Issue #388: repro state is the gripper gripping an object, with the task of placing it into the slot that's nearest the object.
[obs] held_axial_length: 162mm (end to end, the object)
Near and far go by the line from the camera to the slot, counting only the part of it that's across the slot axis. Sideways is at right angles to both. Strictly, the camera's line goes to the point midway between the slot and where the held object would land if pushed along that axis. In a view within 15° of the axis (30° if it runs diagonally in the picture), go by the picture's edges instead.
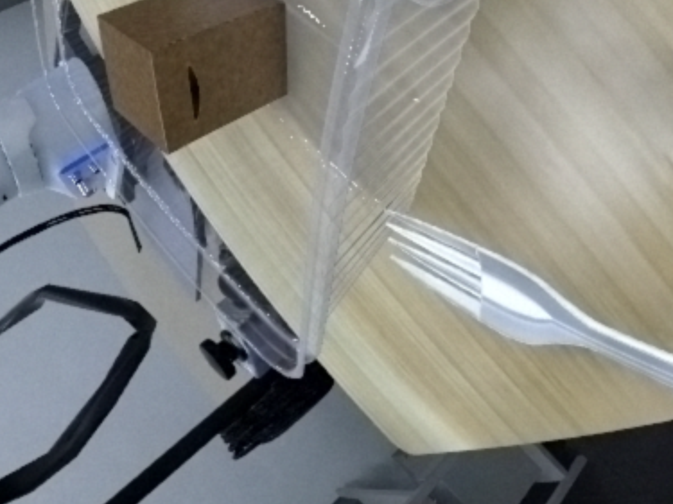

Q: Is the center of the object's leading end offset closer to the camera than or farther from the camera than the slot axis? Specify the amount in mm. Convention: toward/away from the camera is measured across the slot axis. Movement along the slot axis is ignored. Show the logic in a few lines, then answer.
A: Leading end at [387, 231], slot at [195, 92]
Gap along the axis ≈ 126.1 mm
Pushed straight in, it lands at [166, 84]
Its miss has a component of 28.2 px closer to the camera
Scale that way ≈ 1.75 px/mm
Offset = 28.2 / 1.75 = 16.1 mm
=> closer, 16.1 mm
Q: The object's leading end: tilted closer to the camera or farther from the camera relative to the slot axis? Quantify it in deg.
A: farther, 11°
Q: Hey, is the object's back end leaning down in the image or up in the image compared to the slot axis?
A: up
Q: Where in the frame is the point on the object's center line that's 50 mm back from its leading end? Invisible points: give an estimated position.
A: [525, 304]
